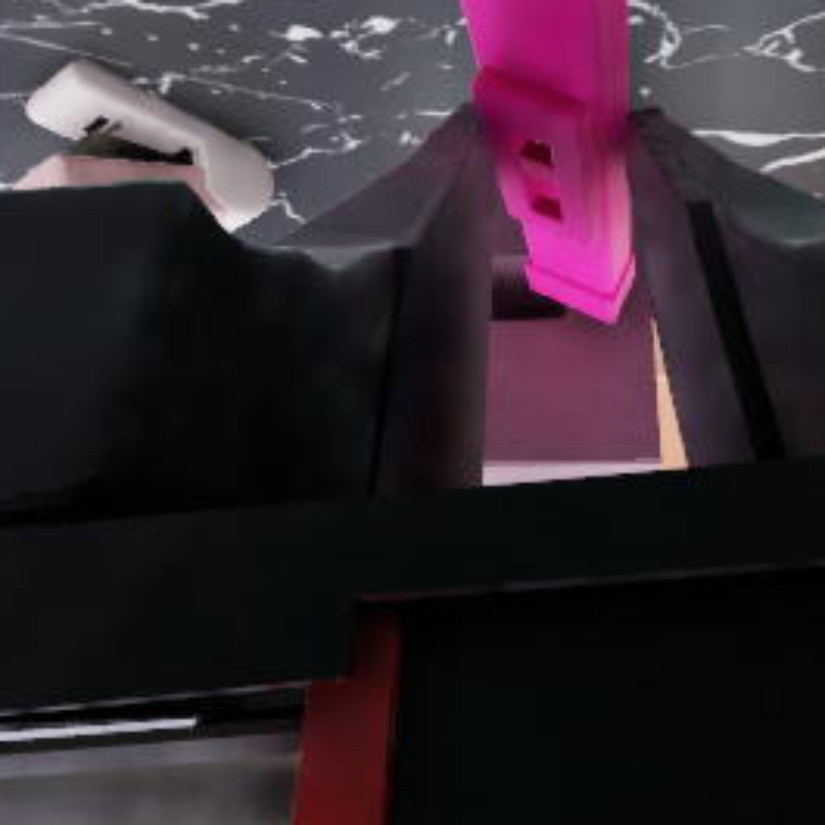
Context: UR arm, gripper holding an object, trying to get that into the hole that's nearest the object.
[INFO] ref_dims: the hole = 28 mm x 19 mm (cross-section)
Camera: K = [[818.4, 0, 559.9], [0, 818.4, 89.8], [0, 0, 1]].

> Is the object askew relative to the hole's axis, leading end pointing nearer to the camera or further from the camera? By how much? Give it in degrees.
Further, 6°

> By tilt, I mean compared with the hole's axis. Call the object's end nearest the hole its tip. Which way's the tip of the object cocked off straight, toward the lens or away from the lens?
Away

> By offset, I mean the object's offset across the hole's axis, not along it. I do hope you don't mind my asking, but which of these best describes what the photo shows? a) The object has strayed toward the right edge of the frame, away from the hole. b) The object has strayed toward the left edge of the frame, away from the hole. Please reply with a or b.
a

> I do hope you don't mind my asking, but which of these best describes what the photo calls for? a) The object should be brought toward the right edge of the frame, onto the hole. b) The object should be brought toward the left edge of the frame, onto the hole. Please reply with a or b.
b

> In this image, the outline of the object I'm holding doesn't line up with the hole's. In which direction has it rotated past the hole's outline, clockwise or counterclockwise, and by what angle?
Clockwise, 25°.

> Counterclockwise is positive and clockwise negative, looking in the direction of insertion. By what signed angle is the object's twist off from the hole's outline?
-25°

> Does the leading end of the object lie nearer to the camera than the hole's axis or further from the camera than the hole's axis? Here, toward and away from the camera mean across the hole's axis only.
Nearer

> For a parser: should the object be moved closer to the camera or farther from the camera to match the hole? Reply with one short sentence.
It should be moved farther from the camera.

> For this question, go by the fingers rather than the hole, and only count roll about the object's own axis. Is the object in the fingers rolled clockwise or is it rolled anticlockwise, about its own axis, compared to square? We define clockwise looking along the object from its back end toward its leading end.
Clockwise
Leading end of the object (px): [582, 281]
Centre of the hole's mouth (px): [514, 287]
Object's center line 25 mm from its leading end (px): [577, 245]
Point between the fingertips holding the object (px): [554, 94]
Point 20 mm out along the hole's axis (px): [503, 252]
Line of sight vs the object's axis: 20°
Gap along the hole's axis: 7.7 mm
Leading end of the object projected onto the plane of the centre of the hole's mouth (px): [584, 294]
